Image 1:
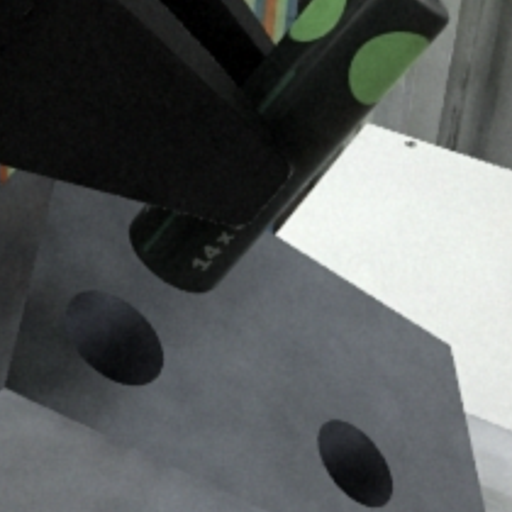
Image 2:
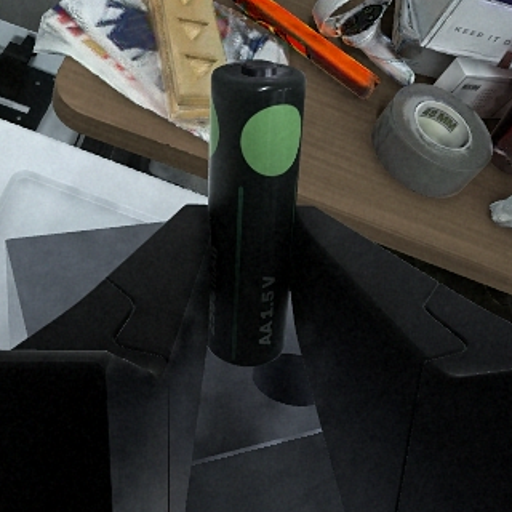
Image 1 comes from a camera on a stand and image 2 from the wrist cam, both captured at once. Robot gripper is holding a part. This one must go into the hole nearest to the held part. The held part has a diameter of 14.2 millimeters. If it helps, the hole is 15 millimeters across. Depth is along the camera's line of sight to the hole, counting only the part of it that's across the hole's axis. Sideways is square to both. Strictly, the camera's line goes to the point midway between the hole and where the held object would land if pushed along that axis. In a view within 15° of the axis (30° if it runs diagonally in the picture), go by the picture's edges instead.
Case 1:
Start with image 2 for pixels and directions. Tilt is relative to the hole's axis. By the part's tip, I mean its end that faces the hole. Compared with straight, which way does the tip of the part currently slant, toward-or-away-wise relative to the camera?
Away from the camera
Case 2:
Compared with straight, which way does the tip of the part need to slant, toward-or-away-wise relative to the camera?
Toward the camera
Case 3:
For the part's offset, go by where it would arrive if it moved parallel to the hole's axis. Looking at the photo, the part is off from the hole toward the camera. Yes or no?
Yes
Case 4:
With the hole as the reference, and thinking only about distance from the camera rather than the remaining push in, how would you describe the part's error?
Closer to the camera than the target
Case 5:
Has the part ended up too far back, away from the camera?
No
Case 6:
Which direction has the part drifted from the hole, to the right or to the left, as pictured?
It has drifted to the left.
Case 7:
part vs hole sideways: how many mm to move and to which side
9.2 mm, right
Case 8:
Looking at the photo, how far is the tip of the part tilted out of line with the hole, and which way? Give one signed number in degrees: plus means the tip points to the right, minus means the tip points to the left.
2°
